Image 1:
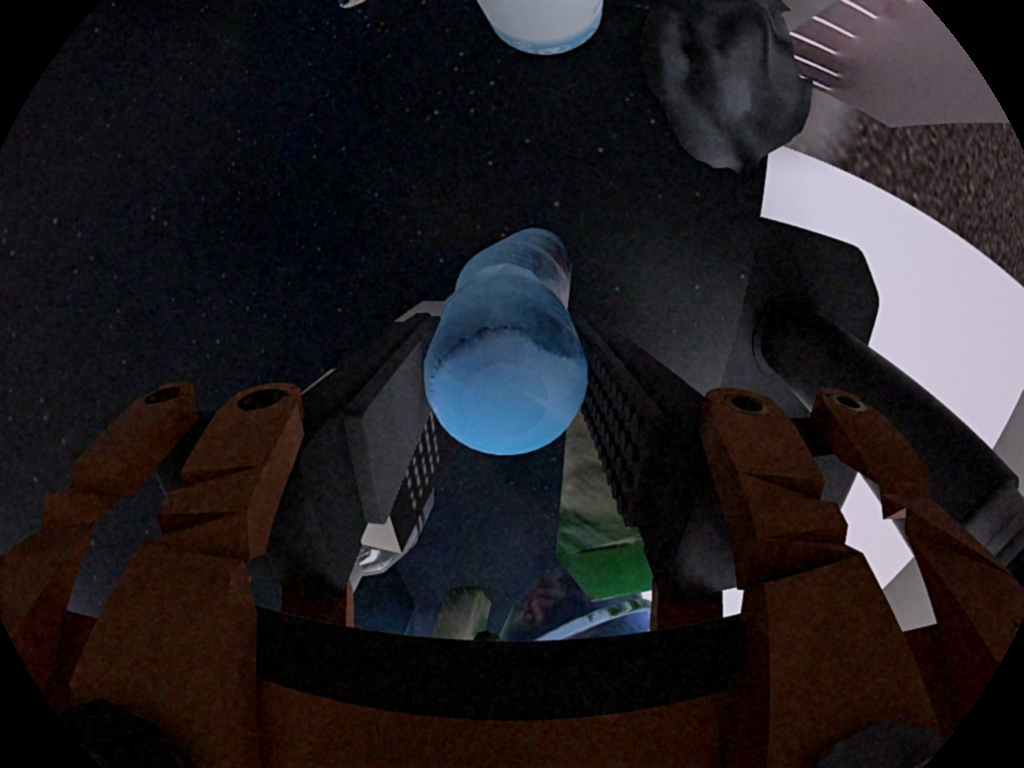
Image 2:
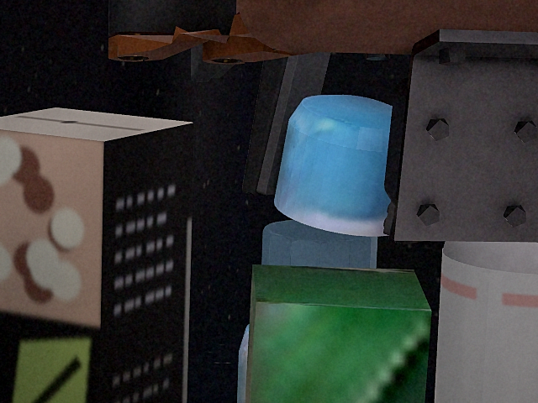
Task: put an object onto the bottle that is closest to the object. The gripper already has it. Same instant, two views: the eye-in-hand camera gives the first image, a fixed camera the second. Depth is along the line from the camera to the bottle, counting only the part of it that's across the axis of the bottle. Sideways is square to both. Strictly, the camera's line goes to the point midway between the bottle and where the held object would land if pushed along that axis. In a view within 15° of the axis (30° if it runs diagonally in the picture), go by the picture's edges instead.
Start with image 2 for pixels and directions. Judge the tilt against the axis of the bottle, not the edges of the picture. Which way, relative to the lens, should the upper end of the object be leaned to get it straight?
Away from the lens
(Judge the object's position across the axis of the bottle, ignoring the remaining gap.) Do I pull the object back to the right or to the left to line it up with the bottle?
left
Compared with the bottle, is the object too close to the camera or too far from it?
Too close
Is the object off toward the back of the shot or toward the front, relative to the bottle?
Toward the front
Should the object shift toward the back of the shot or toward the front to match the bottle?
Toward the back
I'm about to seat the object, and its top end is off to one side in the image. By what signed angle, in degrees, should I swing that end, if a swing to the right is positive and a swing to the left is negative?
-8°
